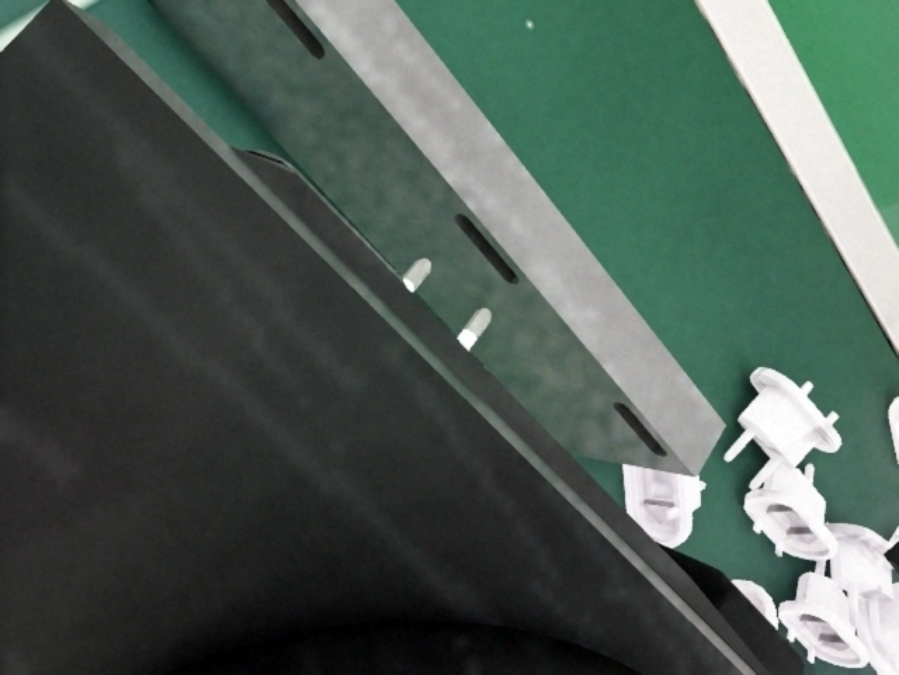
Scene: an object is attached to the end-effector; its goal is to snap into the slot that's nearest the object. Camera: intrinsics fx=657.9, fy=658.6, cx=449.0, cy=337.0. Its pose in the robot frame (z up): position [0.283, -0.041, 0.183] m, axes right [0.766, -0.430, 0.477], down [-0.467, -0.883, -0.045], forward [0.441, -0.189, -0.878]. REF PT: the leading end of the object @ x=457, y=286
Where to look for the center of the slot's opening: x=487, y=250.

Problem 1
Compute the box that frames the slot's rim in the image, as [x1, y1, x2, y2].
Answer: [453, 213, 519, 284]
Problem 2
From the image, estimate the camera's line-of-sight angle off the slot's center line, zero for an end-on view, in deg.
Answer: 61.1
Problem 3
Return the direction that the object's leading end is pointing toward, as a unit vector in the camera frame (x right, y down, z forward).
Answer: [0.55, -0.73, 0.40]
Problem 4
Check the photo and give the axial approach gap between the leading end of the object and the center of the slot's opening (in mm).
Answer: 15.9
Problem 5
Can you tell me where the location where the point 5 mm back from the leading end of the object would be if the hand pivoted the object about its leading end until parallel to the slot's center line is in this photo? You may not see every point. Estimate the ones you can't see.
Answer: x=444, y=302
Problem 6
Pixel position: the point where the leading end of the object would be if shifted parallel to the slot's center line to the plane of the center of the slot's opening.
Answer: x=497, y=239
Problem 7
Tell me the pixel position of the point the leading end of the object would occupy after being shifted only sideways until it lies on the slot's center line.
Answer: x=448, y=295
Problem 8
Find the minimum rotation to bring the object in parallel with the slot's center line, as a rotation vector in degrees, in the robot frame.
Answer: [1, -3, -1]
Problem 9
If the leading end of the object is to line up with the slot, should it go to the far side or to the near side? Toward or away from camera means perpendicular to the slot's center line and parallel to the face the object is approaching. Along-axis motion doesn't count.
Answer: Far side
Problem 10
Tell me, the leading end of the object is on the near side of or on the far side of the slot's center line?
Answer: Near side
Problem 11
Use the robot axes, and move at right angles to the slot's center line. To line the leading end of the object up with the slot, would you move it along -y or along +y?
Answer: -y
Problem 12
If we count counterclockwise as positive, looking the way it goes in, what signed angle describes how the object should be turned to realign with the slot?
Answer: -16.0°
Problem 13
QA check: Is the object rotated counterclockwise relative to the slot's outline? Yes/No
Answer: Yes
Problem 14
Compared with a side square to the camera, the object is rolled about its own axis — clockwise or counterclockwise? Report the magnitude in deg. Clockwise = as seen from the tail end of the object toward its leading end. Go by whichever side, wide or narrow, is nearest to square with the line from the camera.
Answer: 3.0° clockwise
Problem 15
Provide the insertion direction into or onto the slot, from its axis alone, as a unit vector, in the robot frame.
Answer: [0.95, 0.32, 0.00]
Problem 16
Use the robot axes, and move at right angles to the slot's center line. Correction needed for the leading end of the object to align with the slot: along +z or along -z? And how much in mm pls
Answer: 6.7 mm -z
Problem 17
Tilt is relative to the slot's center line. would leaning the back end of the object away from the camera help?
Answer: yes
